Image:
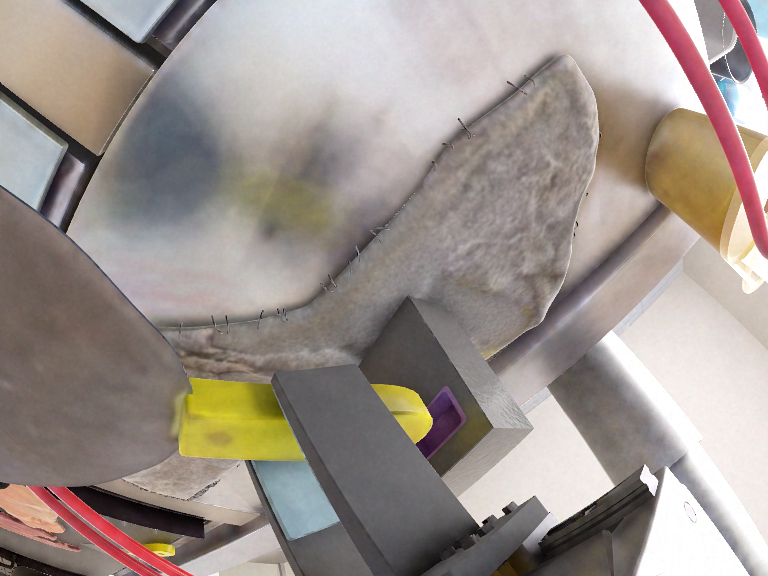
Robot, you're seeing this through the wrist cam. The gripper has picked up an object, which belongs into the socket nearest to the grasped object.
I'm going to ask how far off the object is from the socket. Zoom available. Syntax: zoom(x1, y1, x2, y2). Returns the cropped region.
zoom(170, 116, 630, 576)
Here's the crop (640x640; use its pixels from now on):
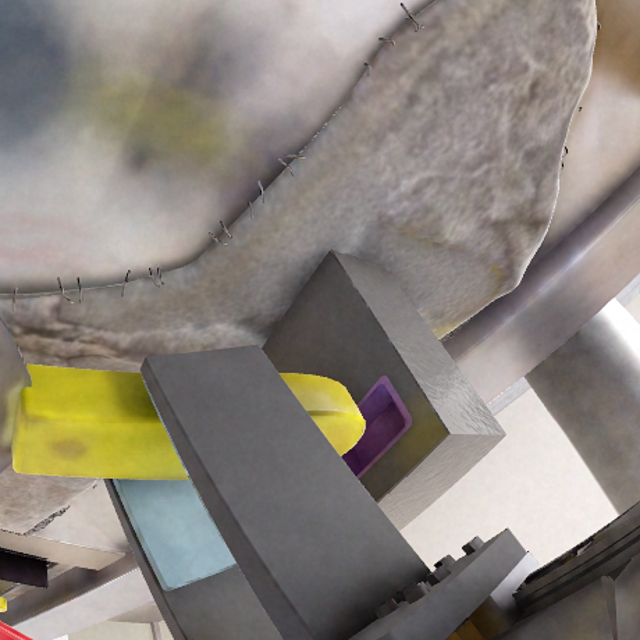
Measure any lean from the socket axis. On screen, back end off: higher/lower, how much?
Lower, 6°
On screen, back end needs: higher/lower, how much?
Higher, 6°
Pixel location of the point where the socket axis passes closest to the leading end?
x=333, y=432
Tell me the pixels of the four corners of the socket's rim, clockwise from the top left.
x=382, y=380, x=407, y=423, x=346, y=485, x=327, y=443
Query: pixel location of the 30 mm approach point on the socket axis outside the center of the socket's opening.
x=289, y=428
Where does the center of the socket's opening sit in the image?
x=364, y=434
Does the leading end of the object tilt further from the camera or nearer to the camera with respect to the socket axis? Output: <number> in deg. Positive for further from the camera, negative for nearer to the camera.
1
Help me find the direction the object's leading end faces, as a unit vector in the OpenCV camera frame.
[0.80, 0.19, 0.57]
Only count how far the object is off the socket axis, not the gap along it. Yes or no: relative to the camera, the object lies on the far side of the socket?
No
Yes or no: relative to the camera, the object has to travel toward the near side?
No
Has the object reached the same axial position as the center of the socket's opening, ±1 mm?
no
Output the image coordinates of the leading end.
x=349, y=425
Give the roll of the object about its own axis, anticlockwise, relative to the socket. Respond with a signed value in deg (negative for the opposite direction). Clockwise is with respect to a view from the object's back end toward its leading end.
-1
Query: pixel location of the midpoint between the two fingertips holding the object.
x=173, y=412
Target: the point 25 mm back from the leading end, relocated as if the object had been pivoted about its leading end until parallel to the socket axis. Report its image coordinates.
x=280, y=418
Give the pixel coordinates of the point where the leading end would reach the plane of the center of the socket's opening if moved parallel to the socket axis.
x=379, y=428
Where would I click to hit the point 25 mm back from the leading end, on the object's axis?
x=280, y=428
